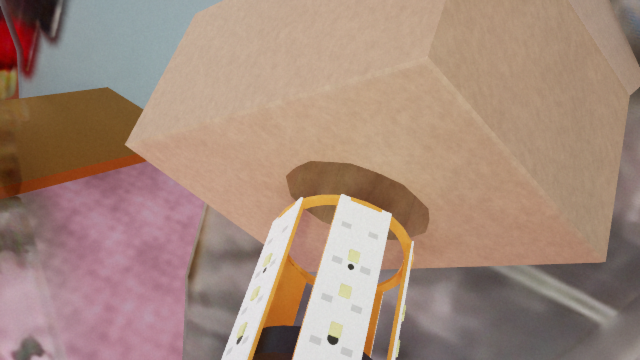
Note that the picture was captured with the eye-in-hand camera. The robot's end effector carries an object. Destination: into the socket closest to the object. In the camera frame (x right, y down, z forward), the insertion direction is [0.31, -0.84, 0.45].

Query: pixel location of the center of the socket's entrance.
(356, 203)

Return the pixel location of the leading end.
(342, 246)

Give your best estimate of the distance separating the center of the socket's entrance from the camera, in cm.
19.7 cm

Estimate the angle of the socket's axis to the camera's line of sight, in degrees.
64

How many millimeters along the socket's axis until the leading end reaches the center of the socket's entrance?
13.0 mm

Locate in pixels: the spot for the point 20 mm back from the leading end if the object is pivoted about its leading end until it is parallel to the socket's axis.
(319, 313)

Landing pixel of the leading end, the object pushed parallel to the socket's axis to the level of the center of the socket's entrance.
(356, 206)

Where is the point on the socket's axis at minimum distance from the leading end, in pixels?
(342, 244)

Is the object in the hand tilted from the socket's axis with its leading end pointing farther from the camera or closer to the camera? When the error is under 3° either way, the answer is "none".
Farther

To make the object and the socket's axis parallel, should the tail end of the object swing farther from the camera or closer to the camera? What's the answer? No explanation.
Farther

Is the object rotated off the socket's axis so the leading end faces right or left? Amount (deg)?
3° left

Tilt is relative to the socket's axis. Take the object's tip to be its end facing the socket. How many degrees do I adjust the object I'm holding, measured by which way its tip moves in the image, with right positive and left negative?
3°

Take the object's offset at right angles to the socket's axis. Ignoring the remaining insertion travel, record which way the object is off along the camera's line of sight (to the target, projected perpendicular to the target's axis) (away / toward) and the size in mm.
Away, 1.7 mm

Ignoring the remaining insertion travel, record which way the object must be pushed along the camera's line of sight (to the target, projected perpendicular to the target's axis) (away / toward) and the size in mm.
Toward, 1.7 mm
